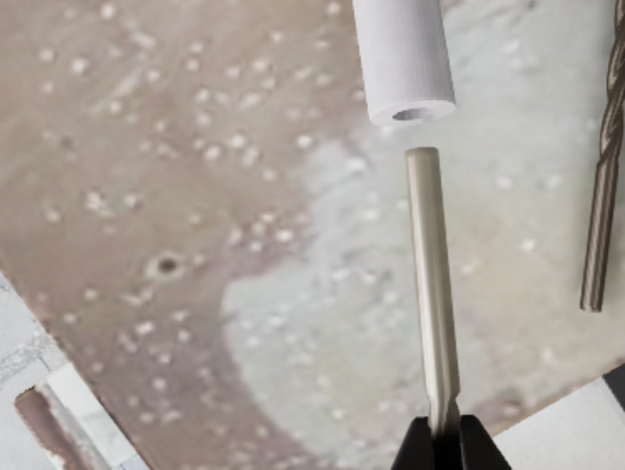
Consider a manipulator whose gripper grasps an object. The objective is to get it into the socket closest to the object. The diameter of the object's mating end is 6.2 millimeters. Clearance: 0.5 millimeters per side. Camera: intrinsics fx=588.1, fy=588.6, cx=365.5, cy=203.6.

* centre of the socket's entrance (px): (412, 114)
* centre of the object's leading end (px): (421, 151)
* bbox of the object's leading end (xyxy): [404, 146, 438, 155]
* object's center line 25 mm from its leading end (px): (433, 291)
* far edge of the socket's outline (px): (413, 119)
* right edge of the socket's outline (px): (434, 110)
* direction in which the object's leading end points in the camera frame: [-0.07, -0.98, 0.17]
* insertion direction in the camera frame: [-0.14, -0.98, 0.13]
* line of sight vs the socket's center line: 75°
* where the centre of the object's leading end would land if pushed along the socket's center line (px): (416, 120)
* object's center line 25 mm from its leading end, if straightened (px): (442, 290)

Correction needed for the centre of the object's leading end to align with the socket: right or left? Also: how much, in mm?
0 mm

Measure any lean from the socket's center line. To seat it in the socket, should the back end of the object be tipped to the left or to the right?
right

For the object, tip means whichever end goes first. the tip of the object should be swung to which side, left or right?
left

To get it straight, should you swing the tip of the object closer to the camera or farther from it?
closer

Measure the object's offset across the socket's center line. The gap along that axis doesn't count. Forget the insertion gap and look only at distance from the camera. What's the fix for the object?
Move it toward the camera.

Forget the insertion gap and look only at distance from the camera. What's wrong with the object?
Too far from the camera.
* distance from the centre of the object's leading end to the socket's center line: 4 mm
